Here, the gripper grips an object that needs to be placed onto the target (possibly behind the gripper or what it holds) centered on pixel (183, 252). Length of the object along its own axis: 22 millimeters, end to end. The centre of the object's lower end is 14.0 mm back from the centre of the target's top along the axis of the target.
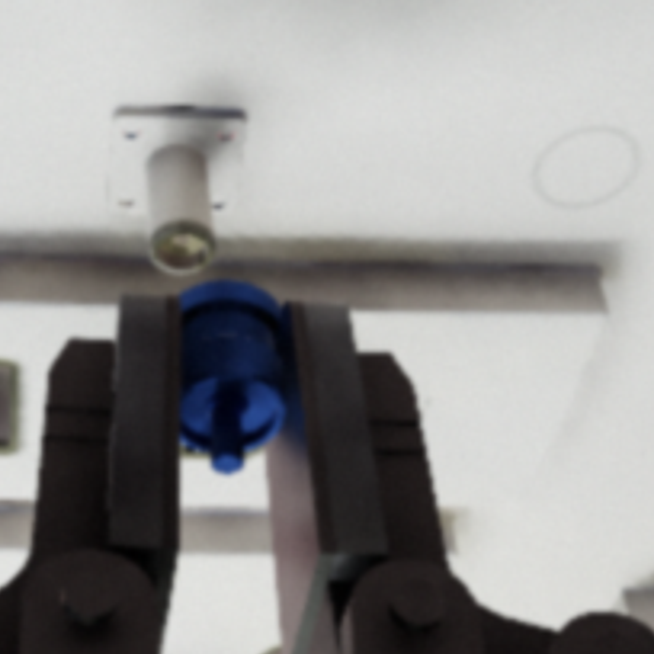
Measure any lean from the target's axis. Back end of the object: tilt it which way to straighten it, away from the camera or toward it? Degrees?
Away from the camera, 6°

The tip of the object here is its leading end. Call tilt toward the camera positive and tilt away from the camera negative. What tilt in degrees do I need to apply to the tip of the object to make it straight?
+6°

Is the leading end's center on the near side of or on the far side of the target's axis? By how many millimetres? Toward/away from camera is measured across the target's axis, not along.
3 mm to the near side

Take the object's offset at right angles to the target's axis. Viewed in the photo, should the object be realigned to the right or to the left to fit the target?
Left

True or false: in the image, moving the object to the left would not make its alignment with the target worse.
True

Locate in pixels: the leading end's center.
[224, 320]

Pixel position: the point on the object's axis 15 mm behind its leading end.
[227, 416]

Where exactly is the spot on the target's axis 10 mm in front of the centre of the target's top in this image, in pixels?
[186, 314]

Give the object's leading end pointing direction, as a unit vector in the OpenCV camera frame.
[0.05, -0.59, 0.81]

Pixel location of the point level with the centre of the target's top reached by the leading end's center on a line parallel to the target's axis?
[217, 233]
